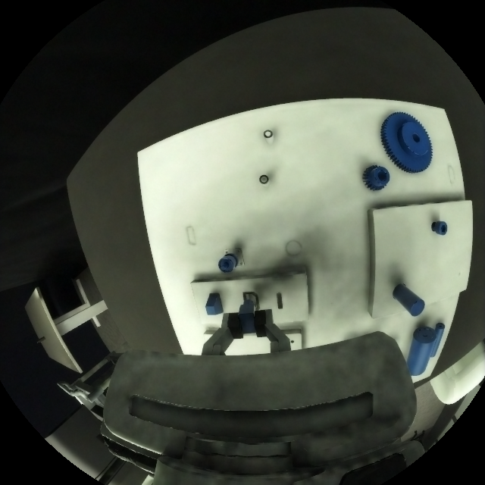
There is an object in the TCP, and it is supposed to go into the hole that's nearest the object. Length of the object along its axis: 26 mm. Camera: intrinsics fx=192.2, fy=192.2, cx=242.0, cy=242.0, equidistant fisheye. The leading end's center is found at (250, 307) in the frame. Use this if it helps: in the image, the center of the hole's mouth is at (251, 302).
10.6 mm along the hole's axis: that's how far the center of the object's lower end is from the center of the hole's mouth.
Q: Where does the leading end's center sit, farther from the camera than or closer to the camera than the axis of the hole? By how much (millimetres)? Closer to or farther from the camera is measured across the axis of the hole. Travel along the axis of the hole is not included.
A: Closer, 0.3 mm
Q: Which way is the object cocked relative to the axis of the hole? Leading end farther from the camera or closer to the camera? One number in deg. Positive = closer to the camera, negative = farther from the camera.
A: 1
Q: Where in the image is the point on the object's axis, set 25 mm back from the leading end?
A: (248, 323)
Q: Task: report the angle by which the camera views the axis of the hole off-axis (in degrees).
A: 30°
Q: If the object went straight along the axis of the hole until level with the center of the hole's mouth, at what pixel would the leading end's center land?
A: (252, 302)
